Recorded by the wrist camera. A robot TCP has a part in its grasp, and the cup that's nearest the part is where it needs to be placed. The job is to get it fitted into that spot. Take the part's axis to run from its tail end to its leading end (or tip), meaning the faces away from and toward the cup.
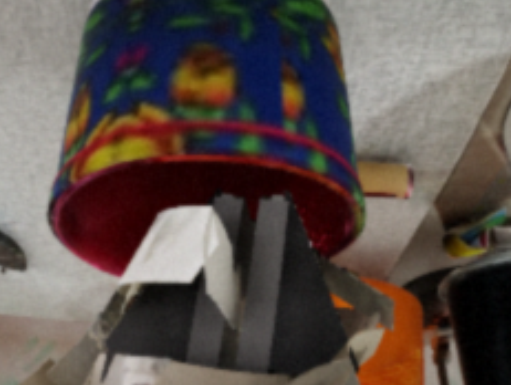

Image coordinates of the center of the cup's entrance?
(206, 235)
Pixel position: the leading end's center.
(240, 272)
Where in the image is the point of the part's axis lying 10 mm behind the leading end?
(241, 315)
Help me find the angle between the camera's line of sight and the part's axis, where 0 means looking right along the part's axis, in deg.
72.5°
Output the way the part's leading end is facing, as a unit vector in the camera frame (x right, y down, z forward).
[0.00, -0.77, 0.63]
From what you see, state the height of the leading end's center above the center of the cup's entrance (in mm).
16.0 mm
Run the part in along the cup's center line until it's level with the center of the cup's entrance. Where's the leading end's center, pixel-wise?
(239, 210)
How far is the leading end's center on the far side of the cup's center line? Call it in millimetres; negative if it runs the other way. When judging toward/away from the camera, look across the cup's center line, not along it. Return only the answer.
-13.4
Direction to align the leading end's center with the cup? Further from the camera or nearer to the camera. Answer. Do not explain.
Further
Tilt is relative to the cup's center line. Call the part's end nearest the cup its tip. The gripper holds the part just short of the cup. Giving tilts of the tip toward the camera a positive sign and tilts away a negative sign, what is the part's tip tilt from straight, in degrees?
+4.5°
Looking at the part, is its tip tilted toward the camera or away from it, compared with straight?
toward
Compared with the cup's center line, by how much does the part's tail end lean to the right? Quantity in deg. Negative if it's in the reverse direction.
0.1
